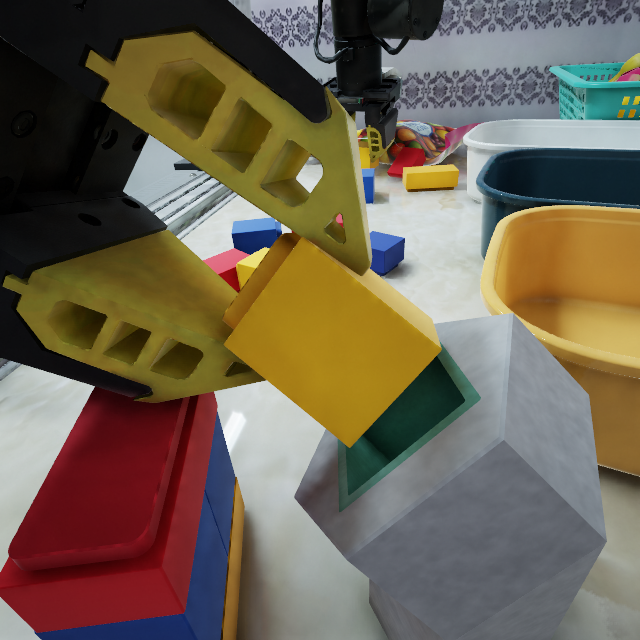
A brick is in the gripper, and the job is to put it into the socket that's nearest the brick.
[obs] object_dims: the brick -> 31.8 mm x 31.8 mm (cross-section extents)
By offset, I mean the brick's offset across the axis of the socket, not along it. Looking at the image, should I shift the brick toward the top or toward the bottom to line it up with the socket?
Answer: Shift it toward the bottom of the image.

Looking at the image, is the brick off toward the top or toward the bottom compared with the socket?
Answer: It's off toward the top of the image.

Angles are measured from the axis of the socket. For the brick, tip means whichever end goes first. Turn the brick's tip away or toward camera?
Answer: away

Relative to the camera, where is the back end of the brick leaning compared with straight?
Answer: Away from the camera

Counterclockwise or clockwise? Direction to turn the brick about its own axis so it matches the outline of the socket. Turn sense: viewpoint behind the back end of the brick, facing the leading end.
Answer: counterclockwise

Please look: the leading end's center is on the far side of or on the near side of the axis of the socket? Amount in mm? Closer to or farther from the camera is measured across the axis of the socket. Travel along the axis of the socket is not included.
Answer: 2 mm to the near side

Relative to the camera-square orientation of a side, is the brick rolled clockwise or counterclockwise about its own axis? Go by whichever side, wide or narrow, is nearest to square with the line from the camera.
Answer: clockwise

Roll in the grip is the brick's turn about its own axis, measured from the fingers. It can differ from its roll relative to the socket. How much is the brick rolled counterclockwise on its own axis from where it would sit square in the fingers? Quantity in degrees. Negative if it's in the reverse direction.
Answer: 5
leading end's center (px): (395, 377)
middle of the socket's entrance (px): (393, 411)
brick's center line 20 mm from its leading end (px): (335, 328)
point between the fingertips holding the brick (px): (328, 318)
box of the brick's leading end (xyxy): [349, 318, 442, 449]
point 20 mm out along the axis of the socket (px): (340, 362)
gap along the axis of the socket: 7 mm
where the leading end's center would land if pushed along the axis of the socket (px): (414, 395)
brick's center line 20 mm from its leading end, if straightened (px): (340, 325)
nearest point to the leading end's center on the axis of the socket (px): (374, 393)
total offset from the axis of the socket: 7 mm
